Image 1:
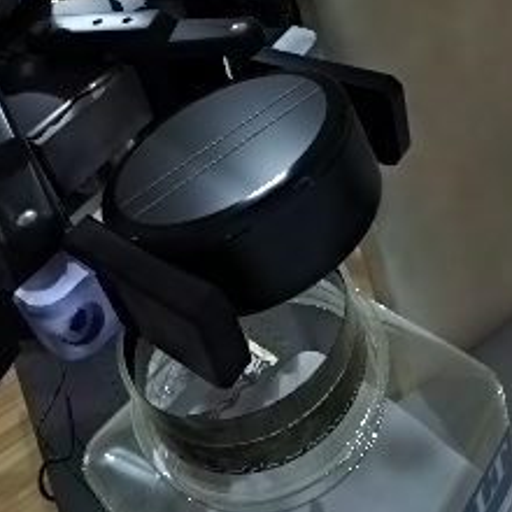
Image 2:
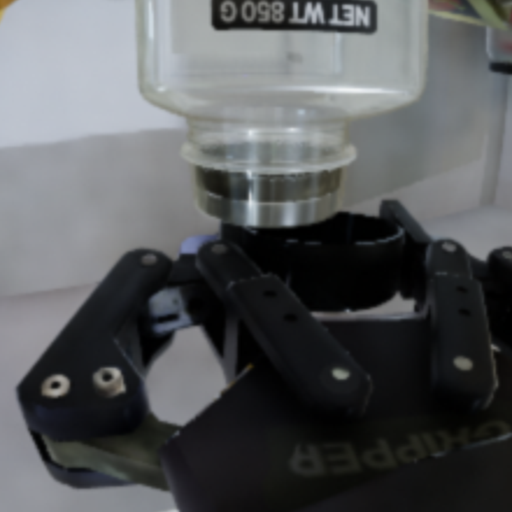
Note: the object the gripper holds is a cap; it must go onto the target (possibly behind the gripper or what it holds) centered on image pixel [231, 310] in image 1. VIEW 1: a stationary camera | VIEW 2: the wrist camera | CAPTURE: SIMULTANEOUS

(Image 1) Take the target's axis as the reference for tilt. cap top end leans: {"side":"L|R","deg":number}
{"side":"L","deg":6.7}
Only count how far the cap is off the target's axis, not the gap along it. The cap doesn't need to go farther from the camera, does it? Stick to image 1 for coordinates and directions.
No, it doesn't.
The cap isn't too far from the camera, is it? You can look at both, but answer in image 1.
Yes, it is.
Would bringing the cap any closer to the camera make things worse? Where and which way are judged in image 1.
No
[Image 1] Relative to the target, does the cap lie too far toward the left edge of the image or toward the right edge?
It lies too far toward the right edge.
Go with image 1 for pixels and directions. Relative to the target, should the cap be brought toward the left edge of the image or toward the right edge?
It should be brought toward the left edge.
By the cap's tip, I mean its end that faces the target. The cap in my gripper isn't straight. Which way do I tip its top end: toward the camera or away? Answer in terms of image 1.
Toward the camera.
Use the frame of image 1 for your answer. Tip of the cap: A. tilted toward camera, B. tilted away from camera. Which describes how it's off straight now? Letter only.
A
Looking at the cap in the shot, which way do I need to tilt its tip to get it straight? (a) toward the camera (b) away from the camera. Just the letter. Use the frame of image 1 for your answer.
b
